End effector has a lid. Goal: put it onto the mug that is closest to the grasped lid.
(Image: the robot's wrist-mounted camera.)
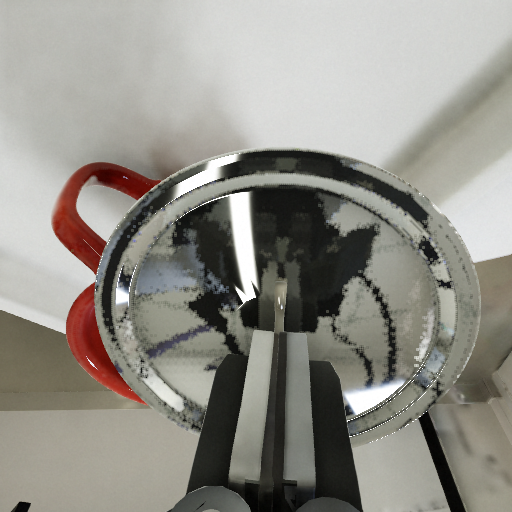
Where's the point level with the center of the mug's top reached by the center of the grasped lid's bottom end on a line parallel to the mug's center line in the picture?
(276, 298)

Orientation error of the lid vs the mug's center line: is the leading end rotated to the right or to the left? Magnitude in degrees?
Right, 5.1°

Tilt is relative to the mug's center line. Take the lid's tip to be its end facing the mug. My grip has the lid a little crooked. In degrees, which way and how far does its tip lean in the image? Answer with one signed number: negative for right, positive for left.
-5.1°

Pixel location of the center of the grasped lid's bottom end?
(278, 330)

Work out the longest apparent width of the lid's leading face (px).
318 px

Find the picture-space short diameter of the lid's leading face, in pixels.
255 px

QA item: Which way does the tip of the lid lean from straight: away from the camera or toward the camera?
The tip leans 12.2° away from the camera.

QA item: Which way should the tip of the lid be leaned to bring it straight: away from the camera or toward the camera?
The tip should be leaned 12.2° toward the camera.

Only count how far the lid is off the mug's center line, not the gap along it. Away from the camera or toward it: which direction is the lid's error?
Toward the camera.

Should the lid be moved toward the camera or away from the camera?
away from the camera

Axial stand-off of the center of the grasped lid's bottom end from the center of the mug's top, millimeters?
12.3 mm

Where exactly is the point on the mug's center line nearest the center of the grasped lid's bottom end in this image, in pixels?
(189, 389)

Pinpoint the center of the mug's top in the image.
(195, 358)

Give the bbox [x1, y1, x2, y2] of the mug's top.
[64, 266, 320, 415]
